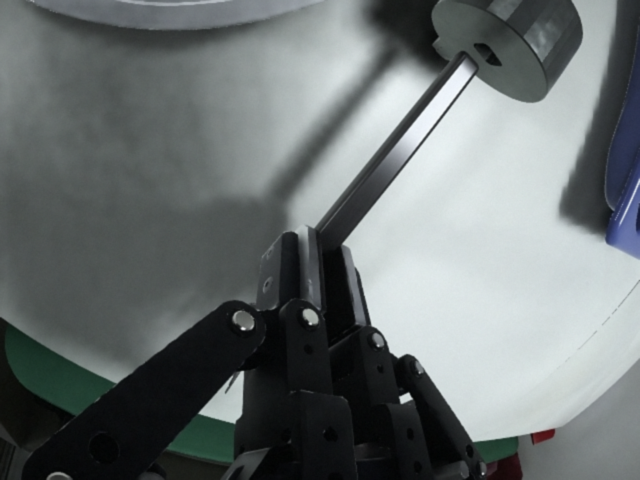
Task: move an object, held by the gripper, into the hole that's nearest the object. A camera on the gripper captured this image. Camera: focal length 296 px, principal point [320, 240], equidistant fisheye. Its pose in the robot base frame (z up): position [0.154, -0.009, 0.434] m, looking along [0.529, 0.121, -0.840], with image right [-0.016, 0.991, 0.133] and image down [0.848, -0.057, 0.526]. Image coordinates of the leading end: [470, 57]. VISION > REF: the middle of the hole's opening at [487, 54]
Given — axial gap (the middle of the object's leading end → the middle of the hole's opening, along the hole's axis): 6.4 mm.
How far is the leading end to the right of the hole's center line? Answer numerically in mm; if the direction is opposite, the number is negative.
-3.9
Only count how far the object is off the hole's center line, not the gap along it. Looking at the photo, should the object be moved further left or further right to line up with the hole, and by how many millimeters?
Further right, 3.9 mm
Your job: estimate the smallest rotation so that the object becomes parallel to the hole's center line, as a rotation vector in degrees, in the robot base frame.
[0, 0, -1]
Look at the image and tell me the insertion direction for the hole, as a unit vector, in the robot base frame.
[-0.81, 0.59, 0.00]
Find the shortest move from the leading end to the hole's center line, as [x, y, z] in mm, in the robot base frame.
[2.3, 3.2, 0.9]
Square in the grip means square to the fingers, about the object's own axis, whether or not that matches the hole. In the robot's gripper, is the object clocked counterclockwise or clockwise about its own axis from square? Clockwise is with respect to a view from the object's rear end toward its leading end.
counterclockwise
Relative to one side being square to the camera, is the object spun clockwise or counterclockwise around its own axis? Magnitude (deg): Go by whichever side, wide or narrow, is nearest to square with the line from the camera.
clockwise, 21.8°
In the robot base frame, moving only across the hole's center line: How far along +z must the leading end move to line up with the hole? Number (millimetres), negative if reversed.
+0.9
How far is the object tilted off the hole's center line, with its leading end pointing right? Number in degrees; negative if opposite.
-0.7
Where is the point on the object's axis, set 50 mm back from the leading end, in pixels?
[388, 160]
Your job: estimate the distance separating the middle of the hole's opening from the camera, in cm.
12.0 cm
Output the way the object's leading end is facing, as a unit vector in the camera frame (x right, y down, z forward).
[0.58, -0.73, -0.36]
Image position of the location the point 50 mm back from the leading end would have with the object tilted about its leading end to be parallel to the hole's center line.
[387, 159]
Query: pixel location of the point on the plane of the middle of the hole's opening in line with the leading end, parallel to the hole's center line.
[479, 46]
